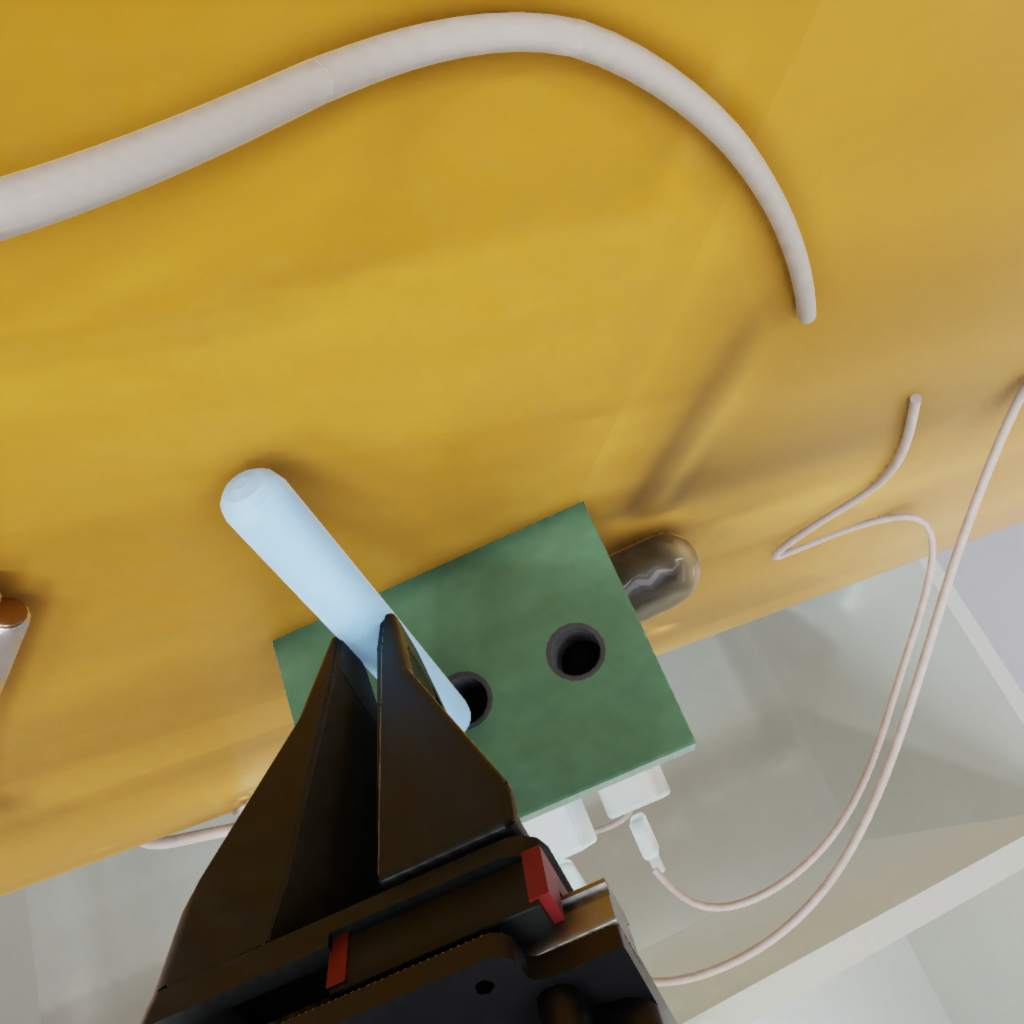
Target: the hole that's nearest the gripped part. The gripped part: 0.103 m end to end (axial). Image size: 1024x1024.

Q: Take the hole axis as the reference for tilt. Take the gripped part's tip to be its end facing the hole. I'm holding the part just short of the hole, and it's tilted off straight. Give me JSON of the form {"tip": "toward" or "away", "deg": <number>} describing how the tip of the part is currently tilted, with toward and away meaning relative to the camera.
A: {"tip": "toward", "deg": 15}
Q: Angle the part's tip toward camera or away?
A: away
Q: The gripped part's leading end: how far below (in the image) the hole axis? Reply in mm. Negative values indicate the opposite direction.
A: 6.8
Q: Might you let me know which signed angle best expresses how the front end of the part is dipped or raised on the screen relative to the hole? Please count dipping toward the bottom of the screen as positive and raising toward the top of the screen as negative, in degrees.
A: +17°
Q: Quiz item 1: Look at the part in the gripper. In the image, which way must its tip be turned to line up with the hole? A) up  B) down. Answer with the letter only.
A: A
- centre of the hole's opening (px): [463, 700]
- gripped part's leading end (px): [452, 722]
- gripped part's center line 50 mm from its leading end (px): [370, 630]
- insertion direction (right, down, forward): [0.20, 0.33, 0.92]
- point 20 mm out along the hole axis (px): [444, 692]
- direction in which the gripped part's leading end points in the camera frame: [0.33, 0.63, 0.71]
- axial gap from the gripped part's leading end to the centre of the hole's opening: 5.4 mm
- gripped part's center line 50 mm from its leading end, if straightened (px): [390, 704]
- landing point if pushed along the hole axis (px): [457, 723]
